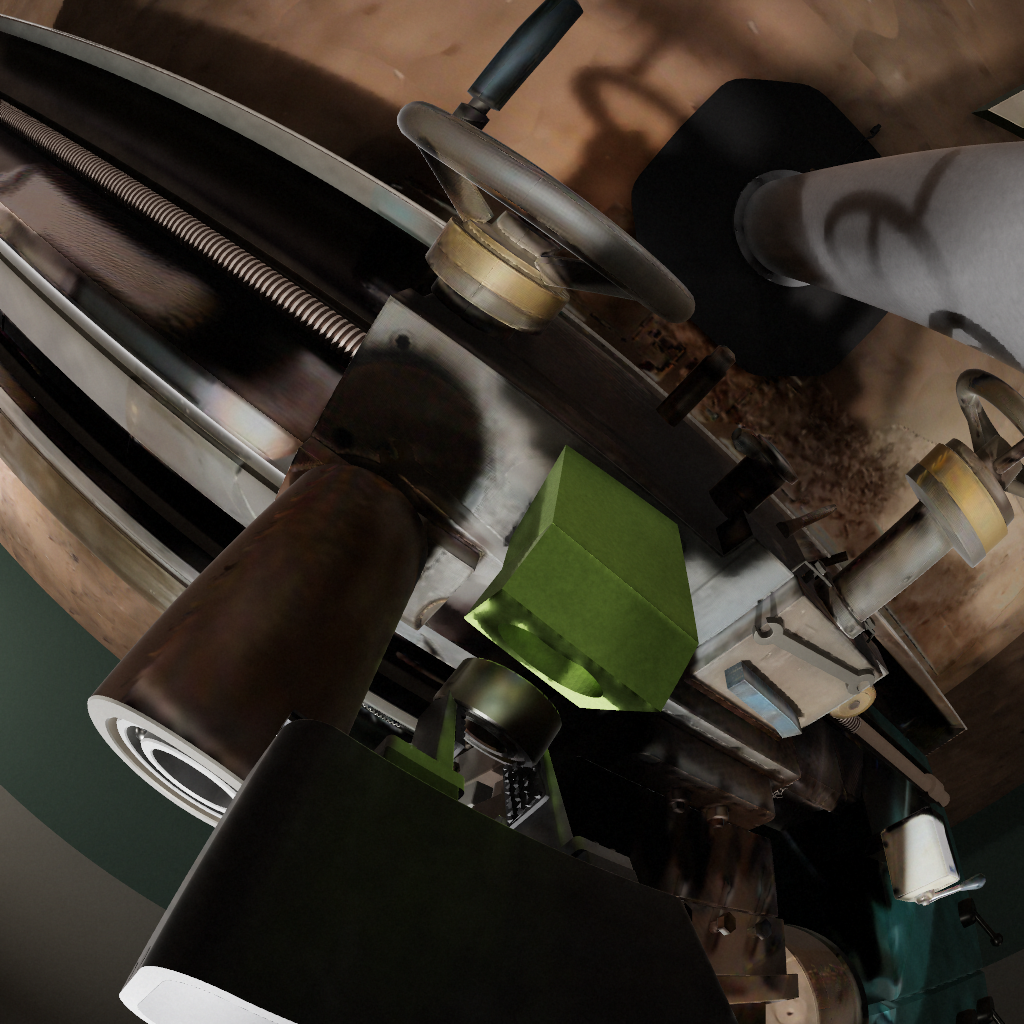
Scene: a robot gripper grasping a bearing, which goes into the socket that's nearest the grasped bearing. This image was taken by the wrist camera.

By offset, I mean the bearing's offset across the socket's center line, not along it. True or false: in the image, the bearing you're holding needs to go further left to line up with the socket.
False

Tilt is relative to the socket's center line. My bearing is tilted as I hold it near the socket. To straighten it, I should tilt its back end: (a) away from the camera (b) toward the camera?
a

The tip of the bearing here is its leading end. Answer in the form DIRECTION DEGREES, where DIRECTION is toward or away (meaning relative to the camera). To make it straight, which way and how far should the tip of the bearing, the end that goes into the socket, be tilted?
toward 12

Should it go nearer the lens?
No

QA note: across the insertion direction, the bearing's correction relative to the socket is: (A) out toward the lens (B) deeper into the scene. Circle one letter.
B
